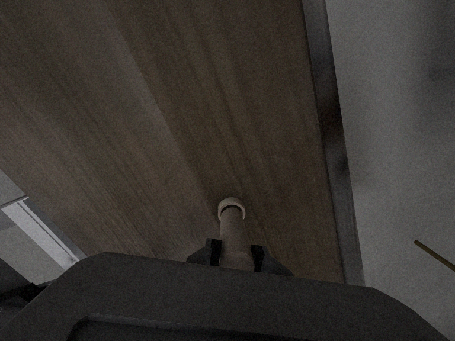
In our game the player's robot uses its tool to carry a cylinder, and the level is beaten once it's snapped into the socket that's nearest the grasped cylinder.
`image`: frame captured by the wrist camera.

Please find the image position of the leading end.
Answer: (231, 217)

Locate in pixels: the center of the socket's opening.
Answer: (231, 214)

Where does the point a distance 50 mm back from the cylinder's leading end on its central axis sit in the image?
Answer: (233, 239)

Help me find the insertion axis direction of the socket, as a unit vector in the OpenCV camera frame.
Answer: [-0.04, -0.37, 0.93]

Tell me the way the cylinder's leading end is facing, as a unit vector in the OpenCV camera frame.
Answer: [-0.02, -0.19, 0.98]

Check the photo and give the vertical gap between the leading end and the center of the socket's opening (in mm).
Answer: 10.4 mm

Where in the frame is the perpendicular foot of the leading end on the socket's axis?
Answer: (232, 219)

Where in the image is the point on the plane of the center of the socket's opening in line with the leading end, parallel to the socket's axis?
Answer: (231, 212)

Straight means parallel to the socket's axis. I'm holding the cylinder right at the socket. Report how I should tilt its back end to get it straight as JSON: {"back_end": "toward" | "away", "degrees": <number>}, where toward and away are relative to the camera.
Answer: {"back_end": "away", "degrees": 11}

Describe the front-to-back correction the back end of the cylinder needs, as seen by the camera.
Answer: Leaning away from the camera

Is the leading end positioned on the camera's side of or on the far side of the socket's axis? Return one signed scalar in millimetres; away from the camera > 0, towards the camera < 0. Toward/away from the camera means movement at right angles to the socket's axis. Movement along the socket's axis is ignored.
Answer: -3.2

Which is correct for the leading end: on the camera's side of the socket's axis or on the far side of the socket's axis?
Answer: camera's side

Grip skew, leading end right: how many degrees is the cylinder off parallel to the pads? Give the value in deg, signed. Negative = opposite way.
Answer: -1
